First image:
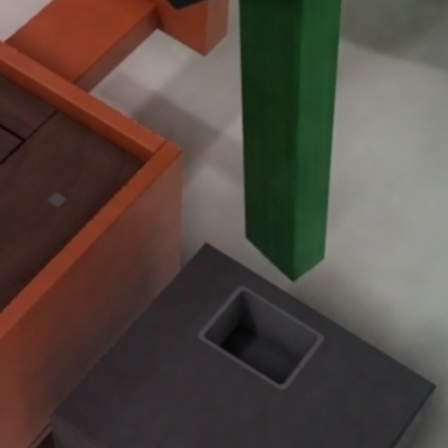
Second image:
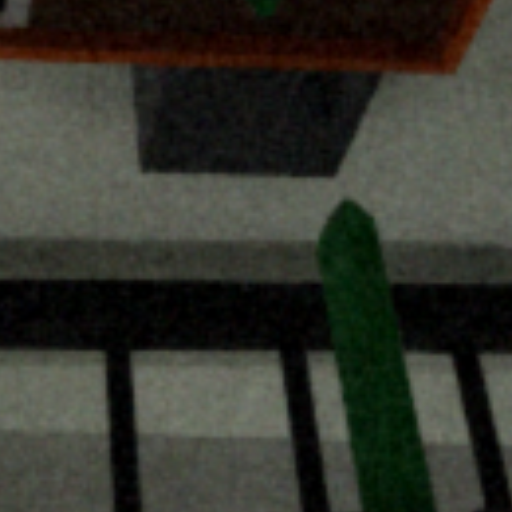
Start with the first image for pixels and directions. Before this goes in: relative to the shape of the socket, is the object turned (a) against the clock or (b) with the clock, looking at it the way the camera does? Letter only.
b

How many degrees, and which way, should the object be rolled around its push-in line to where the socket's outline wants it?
13.2° counterclockwise.

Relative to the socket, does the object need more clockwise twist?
No.

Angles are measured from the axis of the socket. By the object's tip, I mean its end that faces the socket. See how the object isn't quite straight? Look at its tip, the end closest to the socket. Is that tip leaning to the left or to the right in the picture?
Right

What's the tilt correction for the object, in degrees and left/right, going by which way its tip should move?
4.2° left

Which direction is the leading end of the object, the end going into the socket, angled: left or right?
right

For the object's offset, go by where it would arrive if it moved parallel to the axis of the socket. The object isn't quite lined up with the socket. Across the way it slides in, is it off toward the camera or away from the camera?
toward

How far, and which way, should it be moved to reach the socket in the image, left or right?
2 mm left

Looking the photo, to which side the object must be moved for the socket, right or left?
Left

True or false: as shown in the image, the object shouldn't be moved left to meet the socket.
False
